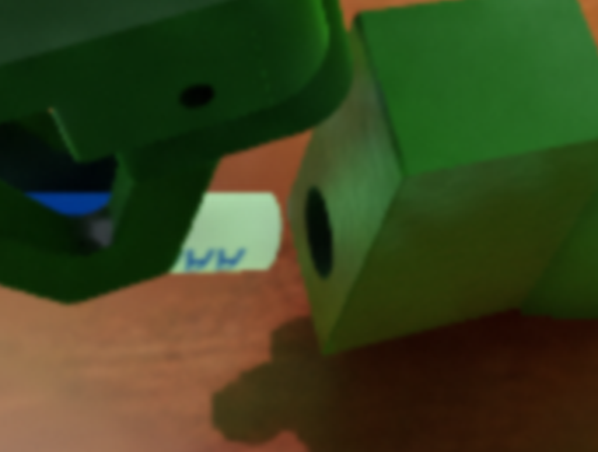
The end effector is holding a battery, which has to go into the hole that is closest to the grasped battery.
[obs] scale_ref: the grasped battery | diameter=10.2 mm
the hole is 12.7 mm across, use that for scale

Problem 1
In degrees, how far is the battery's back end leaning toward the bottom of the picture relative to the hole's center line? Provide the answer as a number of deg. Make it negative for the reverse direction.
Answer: -10
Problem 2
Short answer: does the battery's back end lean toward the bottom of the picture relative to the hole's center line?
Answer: no
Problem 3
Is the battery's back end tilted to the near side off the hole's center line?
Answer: yes
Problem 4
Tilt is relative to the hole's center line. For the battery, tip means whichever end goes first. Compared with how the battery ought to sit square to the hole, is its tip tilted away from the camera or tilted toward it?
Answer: Away from the camera
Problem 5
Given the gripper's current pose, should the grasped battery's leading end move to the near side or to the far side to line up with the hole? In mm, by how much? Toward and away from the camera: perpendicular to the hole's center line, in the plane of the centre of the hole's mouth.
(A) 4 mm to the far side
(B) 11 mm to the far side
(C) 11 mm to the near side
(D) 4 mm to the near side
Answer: D
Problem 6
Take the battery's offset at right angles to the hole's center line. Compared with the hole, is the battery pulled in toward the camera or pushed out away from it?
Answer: Pushed out
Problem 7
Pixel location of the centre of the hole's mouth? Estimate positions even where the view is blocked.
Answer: [318, 232]
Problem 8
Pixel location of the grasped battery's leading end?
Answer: [269, 230]
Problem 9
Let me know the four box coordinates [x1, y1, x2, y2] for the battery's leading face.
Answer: [254, 192, 284, 269]
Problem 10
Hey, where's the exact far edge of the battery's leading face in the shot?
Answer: [254, 232]
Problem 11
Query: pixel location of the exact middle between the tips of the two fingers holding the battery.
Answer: [115, 239]
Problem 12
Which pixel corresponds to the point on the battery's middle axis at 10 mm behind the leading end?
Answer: [199, 231]
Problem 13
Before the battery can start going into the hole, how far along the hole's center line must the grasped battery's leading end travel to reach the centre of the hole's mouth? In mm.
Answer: 6 mm
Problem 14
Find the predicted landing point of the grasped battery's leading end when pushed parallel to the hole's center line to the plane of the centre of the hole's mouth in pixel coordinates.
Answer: [308, 222]
